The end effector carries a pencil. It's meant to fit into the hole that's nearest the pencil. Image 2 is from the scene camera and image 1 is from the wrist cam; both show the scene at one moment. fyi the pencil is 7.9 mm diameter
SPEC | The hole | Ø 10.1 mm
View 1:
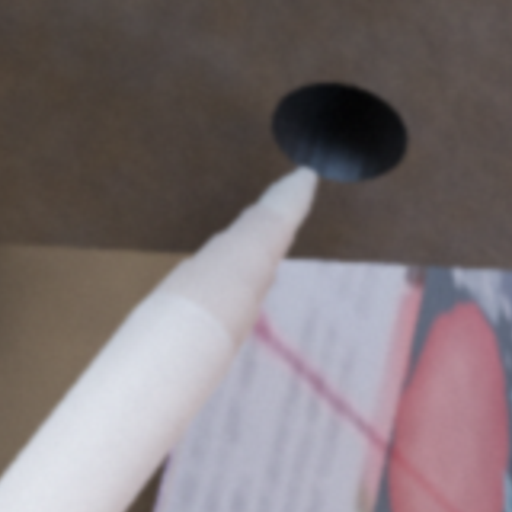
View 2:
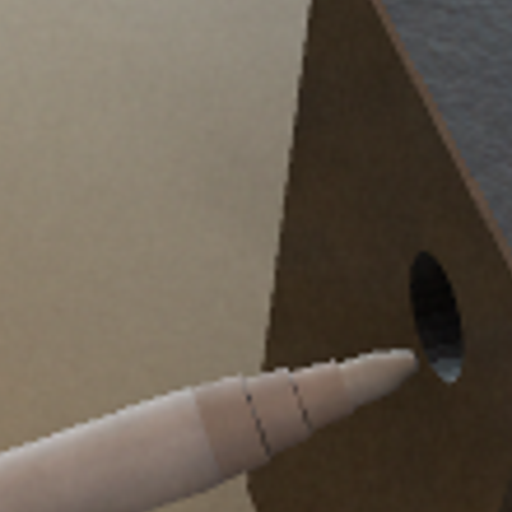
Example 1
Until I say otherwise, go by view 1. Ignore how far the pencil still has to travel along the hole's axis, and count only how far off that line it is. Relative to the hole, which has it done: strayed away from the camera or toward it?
away
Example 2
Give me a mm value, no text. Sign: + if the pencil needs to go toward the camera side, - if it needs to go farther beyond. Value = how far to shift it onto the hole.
2.7
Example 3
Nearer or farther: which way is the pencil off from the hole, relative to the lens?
Farther
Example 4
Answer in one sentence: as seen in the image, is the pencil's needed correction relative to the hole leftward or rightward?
Its needed correction is rightward.
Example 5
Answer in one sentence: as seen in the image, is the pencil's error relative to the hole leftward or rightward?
Its error is leftward.
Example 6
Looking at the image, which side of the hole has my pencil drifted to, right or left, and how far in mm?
Left, 1.1 mm
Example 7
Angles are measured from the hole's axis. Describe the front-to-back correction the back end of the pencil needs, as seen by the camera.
Leaning toward the camera
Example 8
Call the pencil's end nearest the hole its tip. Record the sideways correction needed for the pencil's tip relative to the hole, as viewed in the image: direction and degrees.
Left, 15°
